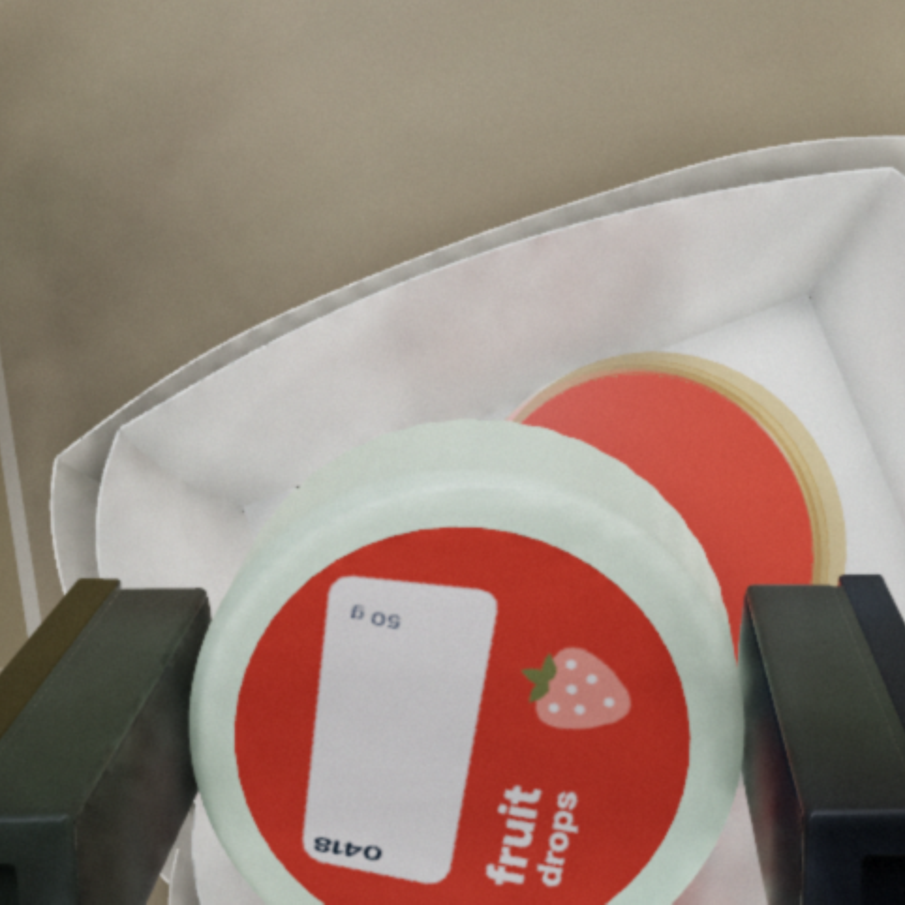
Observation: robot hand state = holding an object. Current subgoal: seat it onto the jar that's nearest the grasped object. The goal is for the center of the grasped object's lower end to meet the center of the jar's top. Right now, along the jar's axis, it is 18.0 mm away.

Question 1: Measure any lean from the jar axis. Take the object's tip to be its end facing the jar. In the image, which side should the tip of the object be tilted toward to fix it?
Left
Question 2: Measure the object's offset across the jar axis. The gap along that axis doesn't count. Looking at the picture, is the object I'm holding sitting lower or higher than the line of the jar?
lower
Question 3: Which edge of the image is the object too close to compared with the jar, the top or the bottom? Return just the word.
bottom
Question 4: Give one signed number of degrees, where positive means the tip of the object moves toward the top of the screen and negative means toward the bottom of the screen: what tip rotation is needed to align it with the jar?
-25.0
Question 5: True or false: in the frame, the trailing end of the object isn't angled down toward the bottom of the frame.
False
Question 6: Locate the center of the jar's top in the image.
(660, 538)
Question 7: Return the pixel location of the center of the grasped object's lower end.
(478, 660)
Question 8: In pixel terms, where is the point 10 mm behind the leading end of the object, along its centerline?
(471, 705)
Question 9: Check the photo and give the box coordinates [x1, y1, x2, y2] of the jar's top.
[470, 350, 846, 738]
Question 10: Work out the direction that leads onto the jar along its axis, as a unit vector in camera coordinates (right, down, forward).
[-0.09, 0.26, 0.96]
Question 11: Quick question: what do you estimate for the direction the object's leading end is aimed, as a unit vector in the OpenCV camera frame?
[0.00, -0.17, 0.98]
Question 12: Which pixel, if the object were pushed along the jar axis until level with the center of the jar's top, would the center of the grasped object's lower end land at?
(474, 657)
